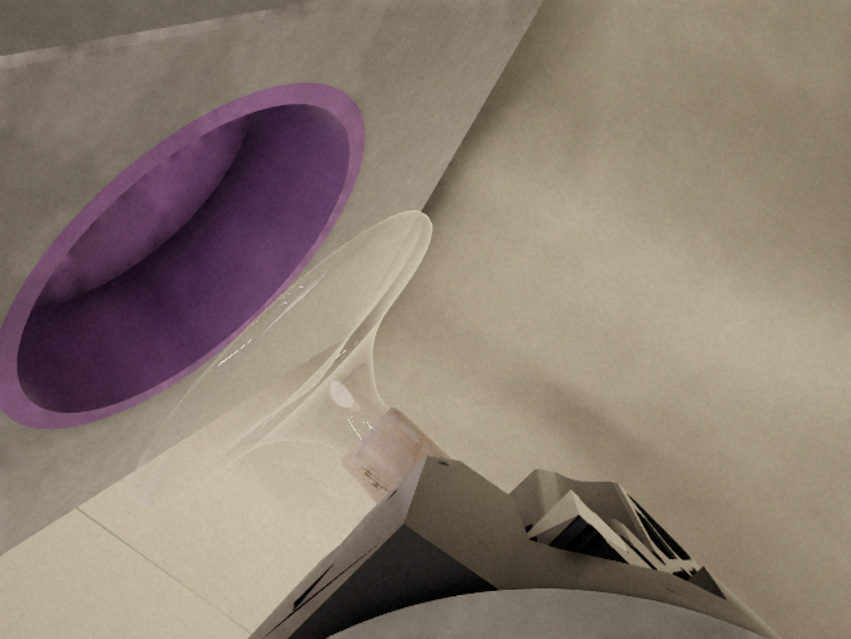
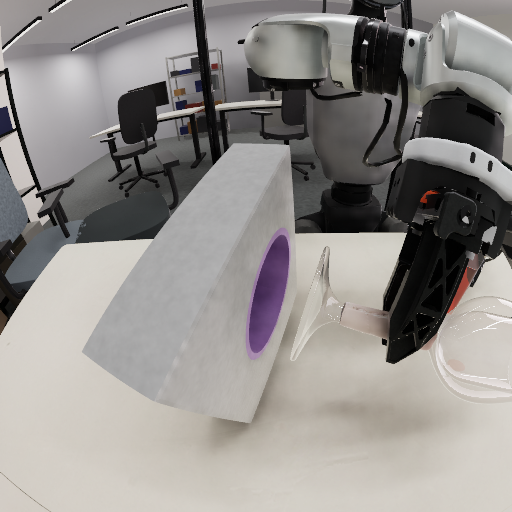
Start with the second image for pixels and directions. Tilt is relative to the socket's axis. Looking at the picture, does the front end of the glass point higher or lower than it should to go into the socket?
higher

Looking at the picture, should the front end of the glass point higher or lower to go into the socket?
lower

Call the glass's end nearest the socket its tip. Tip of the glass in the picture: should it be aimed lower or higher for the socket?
lower

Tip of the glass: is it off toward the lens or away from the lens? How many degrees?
Toward the lens, 2°
